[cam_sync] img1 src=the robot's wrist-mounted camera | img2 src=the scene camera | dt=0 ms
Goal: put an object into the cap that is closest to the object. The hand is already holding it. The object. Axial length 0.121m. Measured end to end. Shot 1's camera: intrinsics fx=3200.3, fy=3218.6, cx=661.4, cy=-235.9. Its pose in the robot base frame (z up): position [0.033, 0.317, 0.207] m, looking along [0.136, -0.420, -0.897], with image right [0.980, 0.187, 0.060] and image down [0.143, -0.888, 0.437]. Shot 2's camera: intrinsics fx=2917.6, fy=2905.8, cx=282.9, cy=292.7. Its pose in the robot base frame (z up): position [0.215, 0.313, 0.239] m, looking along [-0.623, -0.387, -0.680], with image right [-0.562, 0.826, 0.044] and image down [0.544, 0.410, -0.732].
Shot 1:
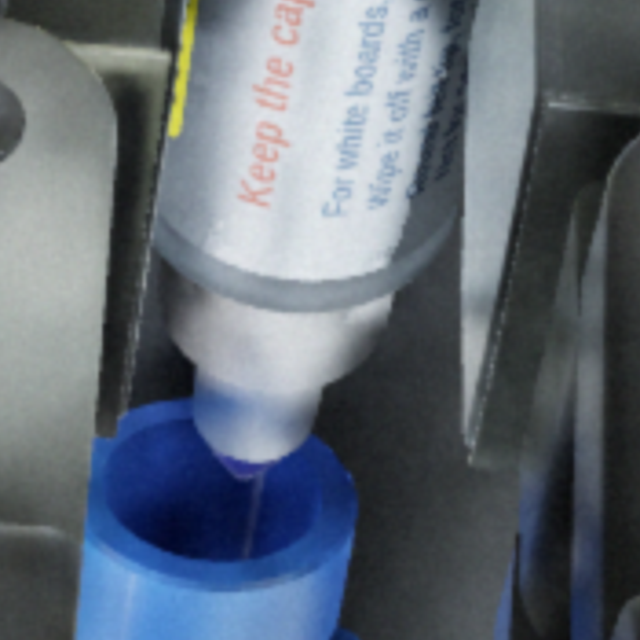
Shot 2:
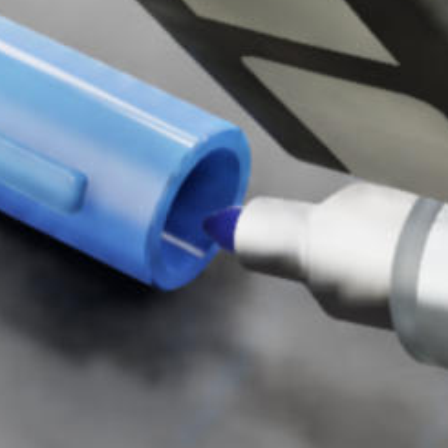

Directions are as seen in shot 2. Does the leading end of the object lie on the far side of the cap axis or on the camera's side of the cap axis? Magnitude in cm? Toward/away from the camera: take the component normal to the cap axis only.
0.12 cm to the camera's side
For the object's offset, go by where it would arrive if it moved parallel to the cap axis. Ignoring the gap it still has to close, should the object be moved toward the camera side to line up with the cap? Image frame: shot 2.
No
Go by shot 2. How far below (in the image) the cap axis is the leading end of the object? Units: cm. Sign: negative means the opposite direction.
0.11
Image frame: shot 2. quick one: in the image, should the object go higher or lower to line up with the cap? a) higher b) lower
a
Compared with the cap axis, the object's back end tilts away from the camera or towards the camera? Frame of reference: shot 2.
towards
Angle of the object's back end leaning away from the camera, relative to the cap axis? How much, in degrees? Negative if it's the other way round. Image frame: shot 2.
-13
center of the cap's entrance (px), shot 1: [212, 487]
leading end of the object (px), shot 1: [243, 470]
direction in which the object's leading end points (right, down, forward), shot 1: [-0.19, 0.71, 0.67]
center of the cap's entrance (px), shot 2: [201, 209]
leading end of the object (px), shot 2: [205, 224]
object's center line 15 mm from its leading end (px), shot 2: [332, 247]
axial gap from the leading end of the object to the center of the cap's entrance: 0.16 cm
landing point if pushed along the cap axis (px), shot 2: [191, 217]
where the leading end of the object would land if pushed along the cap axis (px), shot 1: [239, 492]
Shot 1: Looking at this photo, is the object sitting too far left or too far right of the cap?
It's sitting too far right.
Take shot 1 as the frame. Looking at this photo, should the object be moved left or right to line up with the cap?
It should be moved left.
